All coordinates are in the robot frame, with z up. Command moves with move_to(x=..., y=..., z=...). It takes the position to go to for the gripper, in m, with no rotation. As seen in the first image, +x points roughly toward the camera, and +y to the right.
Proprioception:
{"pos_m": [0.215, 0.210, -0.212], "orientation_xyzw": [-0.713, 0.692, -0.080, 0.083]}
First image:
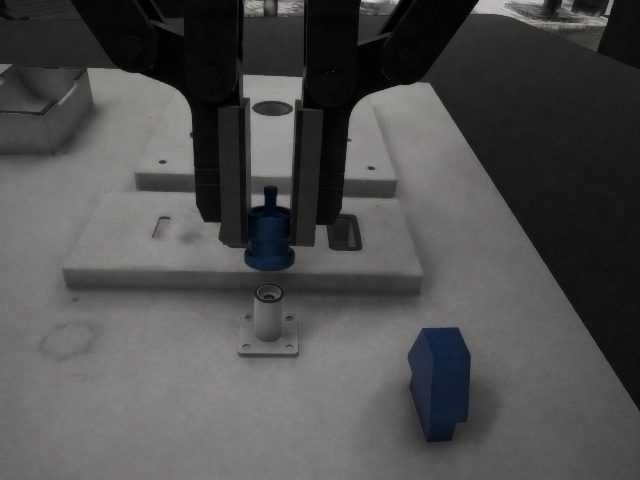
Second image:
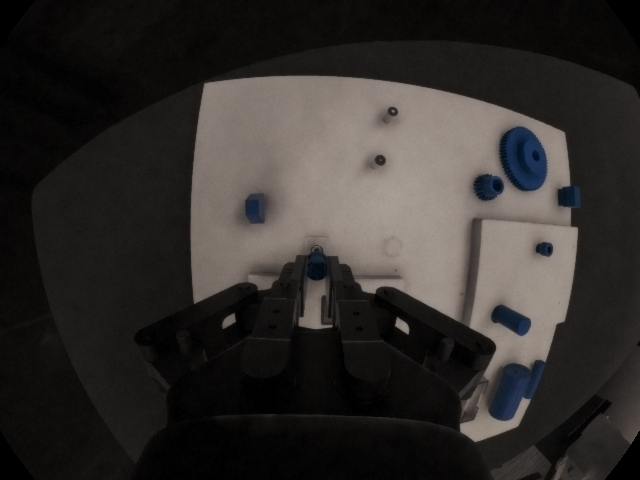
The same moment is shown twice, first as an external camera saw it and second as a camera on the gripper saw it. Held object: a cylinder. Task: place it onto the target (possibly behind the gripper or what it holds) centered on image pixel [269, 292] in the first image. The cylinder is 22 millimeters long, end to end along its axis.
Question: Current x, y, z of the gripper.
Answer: [0.215, 0.210, -0.212]
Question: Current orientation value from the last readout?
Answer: [-0.713, 0.692, -0.080, 0.083]
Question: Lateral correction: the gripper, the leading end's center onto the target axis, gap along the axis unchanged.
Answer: move_to(x=0.221, y=0.210, z=-0.212)
